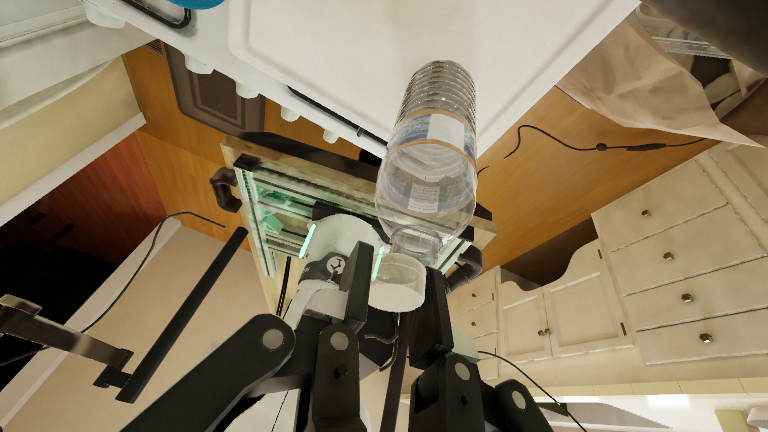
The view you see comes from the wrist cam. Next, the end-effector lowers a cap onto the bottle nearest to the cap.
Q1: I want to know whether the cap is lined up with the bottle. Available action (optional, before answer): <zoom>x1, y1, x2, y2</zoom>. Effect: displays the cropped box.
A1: <zoom>290, 140, 470, 320</zoom>
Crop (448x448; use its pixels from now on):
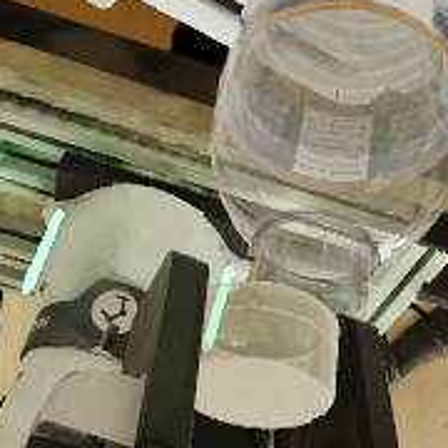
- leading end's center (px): x=259, y=325
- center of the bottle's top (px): x=307, y=298
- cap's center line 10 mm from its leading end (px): x=254, y=377
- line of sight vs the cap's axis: 59°
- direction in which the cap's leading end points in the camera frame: [0.12, -0.74, 0.66]
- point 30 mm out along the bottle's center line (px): x=285, y=438
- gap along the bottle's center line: 18 mm
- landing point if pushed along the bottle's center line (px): x=276, y=245
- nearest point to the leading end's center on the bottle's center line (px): x=295, y=375
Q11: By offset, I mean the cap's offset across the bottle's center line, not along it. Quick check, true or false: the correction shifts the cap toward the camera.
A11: False
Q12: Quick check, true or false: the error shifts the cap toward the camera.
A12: True
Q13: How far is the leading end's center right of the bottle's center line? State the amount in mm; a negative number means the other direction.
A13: -8
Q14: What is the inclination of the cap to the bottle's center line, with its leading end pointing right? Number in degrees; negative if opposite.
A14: -5
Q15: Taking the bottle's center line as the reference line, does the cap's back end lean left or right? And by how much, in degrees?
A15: right, 5°
